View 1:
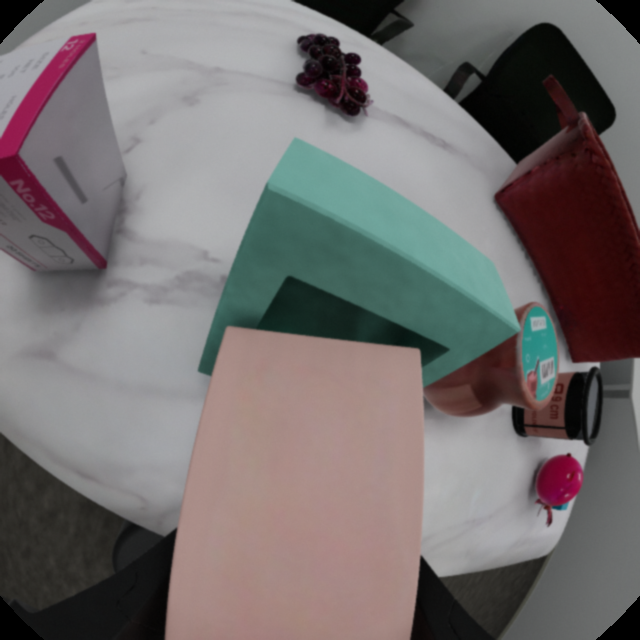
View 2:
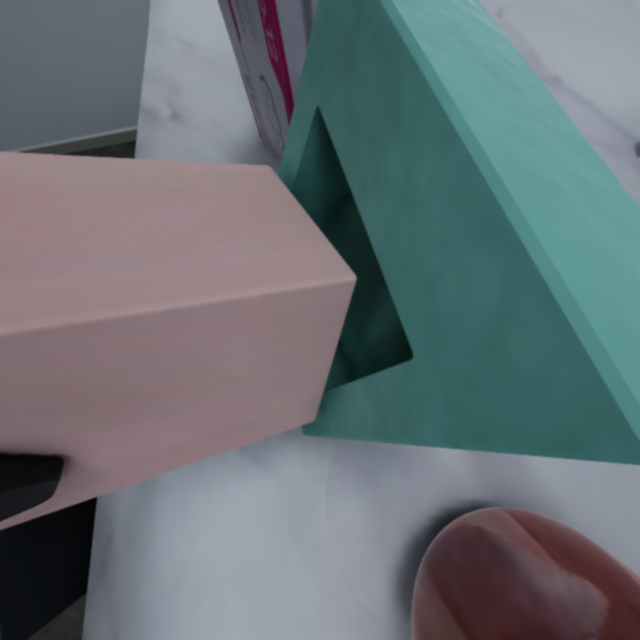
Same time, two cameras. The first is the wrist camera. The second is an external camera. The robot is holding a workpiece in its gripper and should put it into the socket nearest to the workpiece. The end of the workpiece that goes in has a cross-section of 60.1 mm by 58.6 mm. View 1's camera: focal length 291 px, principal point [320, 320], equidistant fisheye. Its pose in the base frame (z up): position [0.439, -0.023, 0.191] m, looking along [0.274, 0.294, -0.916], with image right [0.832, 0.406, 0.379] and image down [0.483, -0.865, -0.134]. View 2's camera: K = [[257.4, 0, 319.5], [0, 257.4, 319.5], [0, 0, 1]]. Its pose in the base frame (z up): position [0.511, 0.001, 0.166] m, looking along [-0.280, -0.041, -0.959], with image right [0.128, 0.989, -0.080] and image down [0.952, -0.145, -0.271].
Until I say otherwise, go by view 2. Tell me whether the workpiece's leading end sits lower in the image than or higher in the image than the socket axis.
Lower
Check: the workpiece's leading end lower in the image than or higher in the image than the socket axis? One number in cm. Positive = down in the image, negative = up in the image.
+0.31
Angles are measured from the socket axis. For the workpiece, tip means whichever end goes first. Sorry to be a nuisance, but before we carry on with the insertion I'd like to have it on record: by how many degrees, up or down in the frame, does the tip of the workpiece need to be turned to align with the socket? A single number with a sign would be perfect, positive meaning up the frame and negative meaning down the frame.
-2°
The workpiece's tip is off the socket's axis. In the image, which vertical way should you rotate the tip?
Down
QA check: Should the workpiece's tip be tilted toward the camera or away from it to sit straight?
The tip should be tilted 2° away from the camera.
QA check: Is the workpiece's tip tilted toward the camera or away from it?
The tip is tilted 2° toward the camera.
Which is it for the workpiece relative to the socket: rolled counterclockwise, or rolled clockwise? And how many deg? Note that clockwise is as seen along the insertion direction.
Counterclockwise, 24 degrees
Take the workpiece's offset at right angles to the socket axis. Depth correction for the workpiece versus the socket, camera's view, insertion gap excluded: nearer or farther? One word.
nearer
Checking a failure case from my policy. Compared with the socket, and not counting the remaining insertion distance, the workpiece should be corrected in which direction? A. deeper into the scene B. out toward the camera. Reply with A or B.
B
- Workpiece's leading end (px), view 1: [319, 376]
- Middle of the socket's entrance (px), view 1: [333, 360]
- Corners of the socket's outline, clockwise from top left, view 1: [287, 274], [452, 349], [357, 404], [233, 366]
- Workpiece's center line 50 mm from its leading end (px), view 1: [303, 511]
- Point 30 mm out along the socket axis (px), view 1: [326, 441]
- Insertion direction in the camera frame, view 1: [0.09, -0.78, 0.62]
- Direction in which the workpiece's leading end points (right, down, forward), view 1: [0.10, -0.81, 0.57]
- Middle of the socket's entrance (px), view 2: [311, 284]
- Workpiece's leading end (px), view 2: [293, 295]
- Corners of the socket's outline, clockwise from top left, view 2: [317, 103], [417, 360], [308, 397], [272, 255]
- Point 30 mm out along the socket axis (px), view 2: [201, 293]
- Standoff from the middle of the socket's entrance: 0.31 cm
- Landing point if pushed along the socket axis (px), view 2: [302, 295]
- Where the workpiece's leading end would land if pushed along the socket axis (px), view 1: [320, 369]
